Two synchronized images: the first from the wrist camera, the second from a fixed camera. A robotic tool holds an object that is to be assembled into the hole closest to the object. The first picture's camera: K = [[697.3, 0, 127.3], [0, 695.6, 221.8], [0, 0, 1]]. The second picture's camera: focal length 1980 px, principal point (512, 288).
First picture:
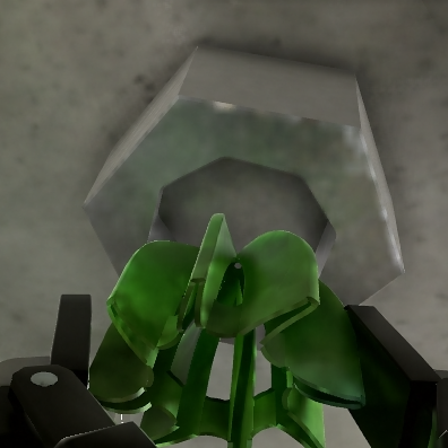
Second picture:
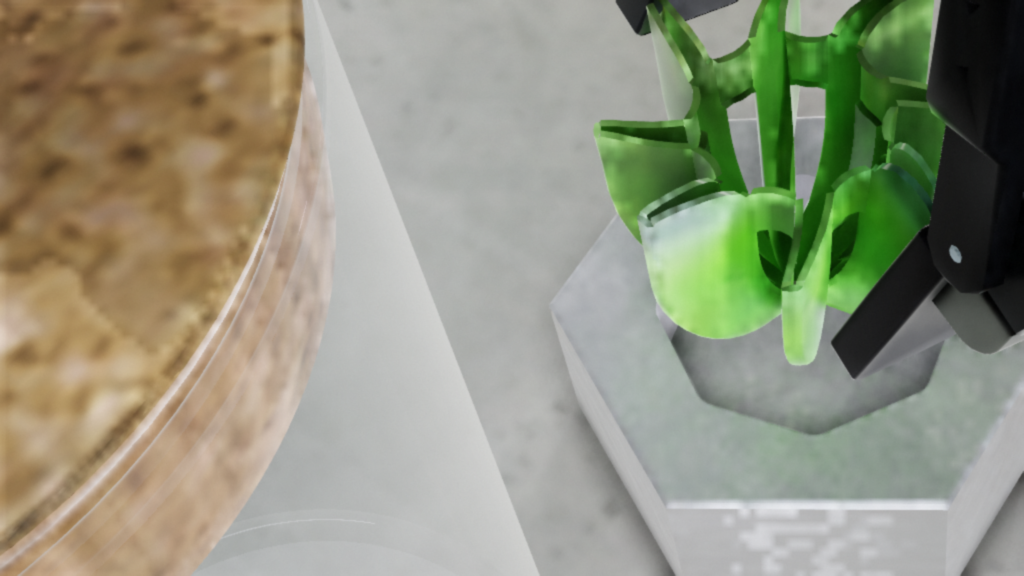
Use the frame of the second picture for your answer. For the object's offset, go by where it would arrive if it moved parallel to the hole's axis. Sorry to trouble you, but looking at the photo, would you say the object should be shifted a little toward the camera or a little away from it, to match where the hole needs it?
away
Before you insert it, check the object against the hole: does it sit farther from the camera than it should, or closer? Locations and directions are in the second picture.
Closer
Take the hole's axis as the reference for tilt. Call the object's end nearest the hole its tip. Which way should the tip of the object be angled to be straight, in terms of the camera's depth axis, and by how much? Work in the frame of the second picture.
Away from the camera, 2°
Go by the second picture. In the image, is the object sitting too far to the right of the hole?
No
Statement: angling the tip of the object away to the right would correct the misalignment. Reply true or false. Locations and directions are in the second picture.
true
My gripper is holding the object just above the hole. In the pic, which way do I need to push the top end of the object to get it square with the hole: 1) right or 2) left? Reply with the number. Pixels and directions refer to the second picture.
2
